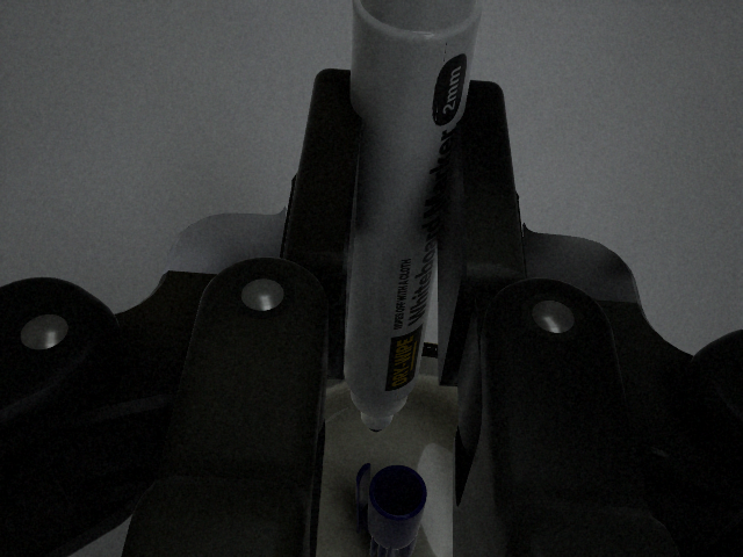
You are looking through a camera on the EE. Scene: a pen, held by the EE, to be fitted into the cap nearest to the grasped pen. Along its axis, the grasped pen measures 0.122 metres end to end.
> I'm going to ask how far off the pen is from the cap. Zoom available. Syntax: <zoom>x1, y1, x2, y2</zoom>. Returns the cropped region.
<zoom>210, 317, 450, 557</zoom>
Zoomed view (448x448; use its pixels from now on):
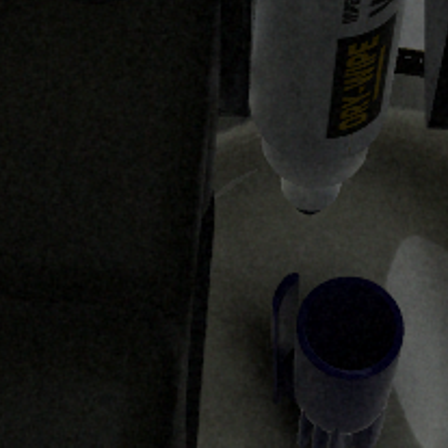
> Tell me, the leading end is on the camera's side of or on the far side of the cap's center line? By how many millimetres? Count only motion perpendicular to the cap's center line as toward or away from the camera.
Far side, 0.1 mm
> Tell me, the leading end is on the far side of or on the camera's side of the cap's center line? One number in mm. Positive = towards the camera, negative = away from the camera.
-0.1
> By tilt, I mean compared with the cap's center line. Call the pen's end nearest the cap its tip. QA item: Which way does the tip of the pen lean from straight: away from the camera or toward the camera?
The tip leans 3.4° away from the camera.
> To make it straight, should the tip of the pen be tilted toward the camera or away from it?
The tip should be tilted 3.4° toward the camera.
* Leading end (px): (308, 209)
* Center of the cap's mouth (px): (350, 326)
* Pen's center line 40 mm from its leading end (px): (323, 47)
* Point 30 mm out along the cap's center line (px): (364, 230)
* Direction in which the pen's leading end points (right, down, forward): [-0.04, 0.58, 0.81]
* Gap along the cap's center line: 33.5 mm
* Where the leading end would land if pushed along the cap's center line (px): (299, 319)
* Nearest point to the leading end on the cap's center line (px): (366, 217)
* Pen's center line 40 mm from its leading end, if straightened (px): (322, 27)
